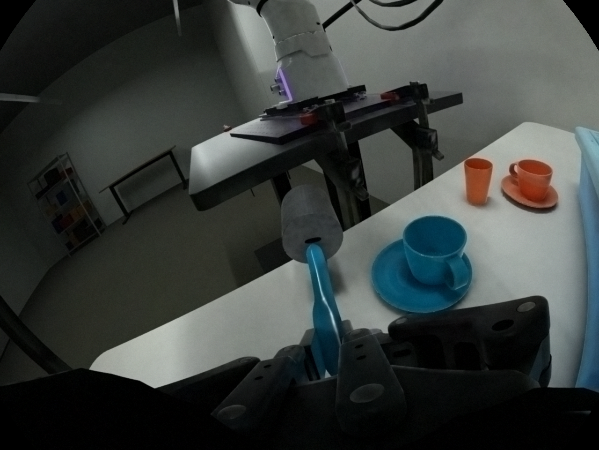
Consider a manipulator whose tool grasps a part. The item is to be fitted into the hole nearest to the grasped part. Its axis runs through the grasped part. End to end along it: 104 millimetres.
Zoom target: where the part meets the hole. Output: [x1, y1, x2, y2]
[260, 200, 360, 300]
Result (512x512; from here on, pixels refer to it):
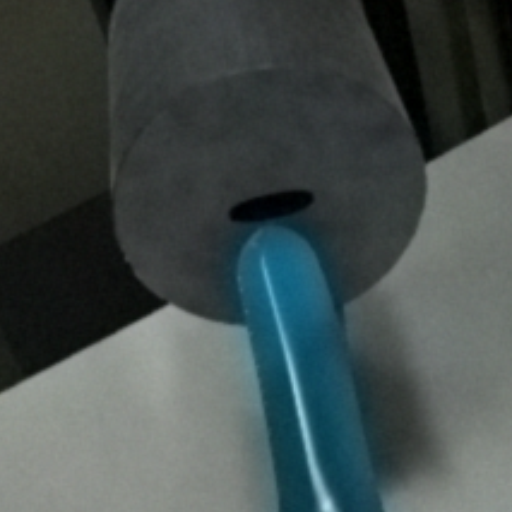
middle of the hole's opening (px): (271, 206)
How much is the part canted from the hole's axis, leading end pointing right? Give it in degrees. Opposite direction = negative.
-1
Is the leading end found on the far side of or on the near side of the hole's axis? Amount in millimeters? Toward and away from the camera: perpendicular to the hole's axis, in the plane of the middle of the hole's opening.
2 mm to the near side
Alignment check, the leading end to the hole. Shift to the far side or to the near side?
far side
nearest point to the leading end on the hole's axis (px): (278, 238)
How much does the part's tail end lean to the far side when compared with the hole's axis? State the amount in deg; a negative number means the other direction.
12
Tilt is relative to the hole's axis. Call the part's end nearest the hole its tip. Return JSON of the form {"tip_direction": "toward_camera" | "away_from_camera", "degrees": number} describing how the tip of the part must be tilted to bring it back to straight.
{"tip_direction": "away_from_camera", "degrees": 12}
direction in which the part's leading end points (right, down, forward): [-0.13, -0.67, 0.73]
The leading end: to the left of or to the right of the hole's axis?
left
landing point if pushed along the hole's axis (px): (261, 198)
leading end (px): (268, 230)
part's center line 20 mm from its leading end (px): (293, 339)
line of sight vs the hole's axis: 36 deg
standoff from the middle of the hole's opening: 8 mm
